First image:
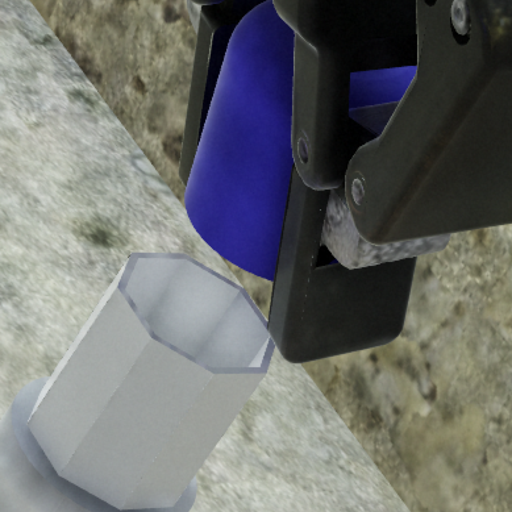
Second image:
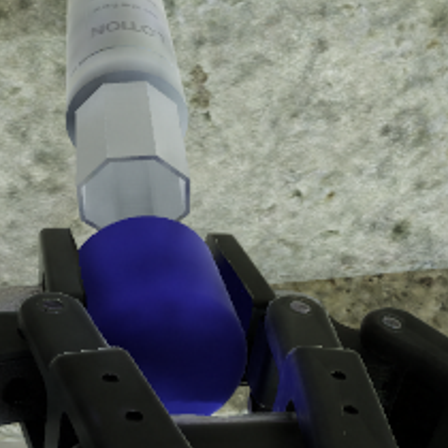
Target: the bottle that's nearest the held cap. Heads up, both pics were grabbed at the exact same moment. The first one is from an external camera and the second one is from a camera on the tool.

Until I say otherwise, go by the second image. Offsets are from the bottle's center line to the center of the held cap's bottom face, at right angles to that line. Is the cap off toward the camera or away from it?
away
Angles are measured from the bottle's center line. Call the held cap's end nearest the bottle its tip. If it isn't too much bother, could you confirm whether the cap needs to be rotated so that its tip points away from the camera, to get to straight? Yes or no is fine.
No
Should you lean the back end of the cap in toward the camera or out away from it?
away
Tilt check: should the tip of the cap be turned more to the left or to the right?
right
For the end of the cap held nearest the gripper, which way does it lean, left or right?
right
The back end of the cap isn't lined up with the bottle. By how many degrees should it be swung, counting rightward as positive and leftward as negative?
-6°
